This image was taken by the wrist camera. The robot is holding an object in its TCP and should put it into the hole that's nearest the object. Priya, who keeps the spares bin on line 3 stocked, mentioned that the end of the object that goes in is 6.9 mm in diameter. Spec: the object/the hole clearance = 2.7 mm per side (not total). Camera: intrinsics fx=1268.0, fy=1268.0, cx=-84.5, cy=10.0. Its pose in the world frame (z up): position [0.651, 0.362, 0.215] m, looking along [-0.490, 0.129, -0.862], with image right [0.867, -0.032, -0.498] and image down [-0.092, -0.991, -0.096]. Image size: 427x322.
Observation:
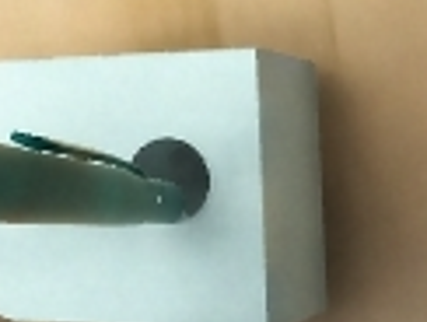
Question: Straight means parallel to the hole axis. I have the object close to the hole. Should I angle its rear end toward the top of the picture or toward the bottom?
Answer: Bottom

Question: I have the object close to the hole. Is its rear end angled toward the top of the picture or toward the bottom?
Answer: Top

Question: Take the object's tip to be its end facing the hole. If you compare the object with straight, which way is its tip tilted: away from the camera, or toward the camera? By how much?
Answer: Away from the camera, 4.0 degrees

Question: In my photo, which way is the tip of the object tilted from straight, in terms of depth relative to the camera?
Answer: Away from the camera

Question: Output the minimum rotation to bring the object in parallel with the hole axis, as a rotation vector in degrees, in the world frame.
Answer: [4, -4, 0]

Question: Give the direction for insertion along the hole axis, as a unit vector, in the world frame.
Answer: [0.00, 0.00, -1.00]

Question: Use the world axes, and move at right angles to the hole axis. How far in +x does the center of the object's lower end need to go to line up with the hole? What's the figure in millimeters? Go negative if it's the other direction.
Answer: -0.1

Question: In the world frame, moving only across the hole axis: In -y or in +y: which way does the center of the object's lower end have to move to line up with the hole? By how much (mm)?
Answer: +y, 3.1 mm

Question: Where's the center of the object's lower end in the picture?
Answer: (165, 202)

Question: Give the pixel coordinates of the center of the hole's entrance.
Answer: (167, 180)

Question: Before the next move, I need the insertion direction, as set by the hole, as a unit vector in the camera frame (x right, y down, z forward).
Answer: [0.50, 0.10, 0.86]

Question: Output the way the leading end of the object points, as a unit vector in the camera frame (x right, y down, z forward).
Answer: [0.44, 0.17, 0.88]

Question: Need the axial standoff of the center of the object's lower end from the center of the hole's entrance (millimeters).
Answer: 1.8 mm

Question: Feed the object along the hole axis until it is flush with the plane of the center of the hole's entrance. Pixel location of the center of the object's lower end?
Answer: (169, 202)

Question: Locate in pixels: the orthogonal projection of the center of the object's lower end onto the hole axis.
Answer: (163, 180)
